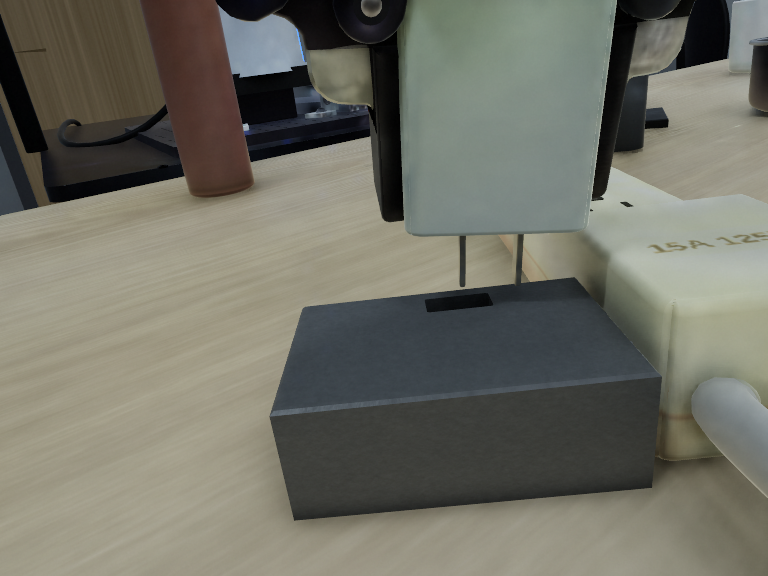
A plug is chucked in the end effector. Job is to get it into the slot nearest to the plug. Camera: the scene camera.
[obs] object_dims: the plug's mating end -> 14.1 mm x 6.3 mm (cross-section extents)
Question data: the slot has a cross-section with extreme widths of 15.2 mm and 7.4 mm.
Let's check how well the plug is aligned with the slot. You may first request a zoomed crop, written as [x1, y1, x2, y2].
[350, 70, 660, 380]
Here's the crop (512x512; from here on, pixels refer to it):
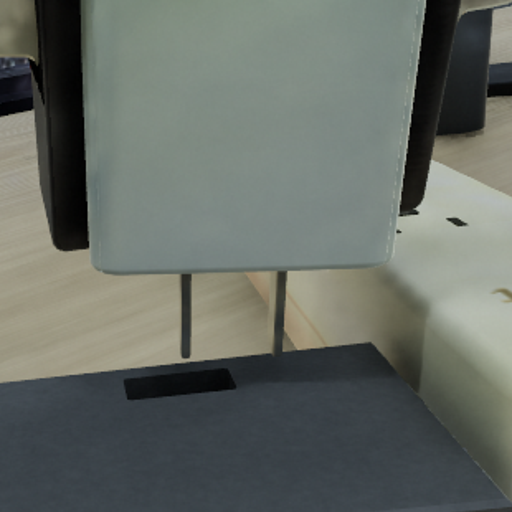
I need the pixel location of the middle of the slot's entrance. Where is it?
(178, 383)
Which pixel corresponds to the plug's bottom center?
(229, 349)
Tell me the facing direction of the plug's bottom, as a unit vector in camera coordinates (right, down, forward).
[0.07, 0.89, 0.45]
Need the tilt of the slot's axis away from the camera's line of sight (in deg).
65°
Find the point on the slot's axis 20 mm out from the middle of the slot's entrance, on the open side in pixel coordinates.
(168, 247)
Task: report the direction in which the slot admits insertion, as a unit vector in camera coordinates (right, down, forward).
[0.12, 0.92, 0.39]
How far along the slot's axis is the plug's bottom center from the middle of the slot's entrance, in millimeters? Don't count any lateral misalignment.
3.0 mm
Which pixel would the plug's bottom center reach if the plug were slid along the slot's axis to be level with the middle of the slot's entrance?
(230, 368)
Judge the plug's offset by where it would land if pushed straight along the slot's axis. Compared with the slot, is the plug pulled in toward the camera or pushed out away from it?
Pushed out
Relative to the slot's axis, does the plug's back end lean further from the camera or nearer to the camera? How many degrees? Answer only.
nearer, 4°
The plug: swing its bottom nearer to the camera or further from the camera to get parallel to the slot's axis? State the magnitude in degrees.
nearer, 4°
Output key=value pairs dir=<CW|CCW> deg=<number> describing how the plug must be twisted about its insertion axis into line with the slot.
dir=CCW deg=6
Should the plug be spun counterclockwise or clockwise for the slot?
Counterclockwise
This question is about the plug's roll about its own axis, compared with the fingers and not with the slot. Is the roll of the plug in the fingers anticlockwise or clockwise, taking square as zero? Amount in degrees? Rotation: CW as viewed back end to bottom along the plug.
clockwise, 12°
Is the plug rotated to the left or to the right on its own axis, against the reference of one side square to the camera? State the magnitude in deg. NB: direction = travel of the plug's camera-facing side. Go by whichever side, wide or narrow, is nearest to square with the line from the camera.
right, 5°
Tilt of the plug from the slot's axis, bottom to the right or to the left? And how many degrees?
left, 3°
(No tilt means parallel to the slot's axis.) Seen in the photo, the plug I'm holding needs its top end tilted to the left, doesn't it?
Yes
